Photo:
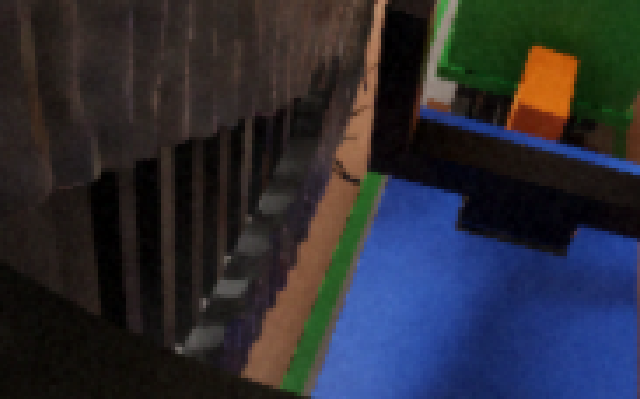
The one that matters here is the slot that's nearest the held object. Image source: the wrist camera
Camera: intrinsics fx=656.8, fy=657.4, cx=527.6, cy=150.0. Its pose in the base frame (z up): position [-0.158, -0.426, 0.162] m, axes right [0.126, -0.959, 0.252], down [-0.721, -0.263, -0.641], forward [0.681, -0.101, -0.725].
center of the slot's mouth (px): (514, 220)
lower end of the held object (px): (514, 223)
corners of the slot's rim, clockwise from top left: (469, 189), (565, 214), (561, 251), (460, 226)
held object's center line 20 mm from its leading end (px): (542, 153)
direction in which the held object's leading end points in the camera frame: [-0.24, 0.64, 0.72]
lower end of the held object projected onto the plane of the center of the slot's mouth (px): (497, 264)
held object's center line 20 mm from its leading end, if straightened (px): (543, 153)

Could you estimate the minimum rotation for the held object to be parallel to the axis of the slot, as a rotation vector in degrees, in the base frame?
[1, 0, 0]

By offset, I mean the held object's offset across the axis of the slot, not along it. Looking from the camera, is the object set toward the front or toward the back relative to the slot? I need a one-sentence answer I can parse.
It is set toward the front.

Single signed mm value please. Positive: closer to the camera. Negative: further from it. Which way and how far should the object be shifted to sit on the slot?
-12

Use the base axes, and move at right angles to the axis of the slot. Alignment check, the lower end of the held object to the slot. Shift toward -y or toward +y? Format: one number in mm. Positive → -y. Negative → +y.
2

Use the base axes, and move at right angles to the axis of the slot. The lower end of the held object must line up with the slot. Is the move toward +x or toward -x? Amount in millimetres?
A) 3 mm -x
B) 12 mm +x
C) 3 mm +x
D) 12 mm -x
B

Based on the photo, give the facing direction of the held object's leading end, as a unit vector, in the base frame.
[0.00, -0.01, -1.00]

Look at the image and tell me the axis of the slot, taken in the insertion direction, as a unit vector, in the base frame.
[0.00, 0.00, -1.00]

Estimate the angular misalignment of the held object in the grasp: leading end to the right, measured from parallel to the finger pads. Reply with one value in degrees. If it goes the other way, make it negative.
1
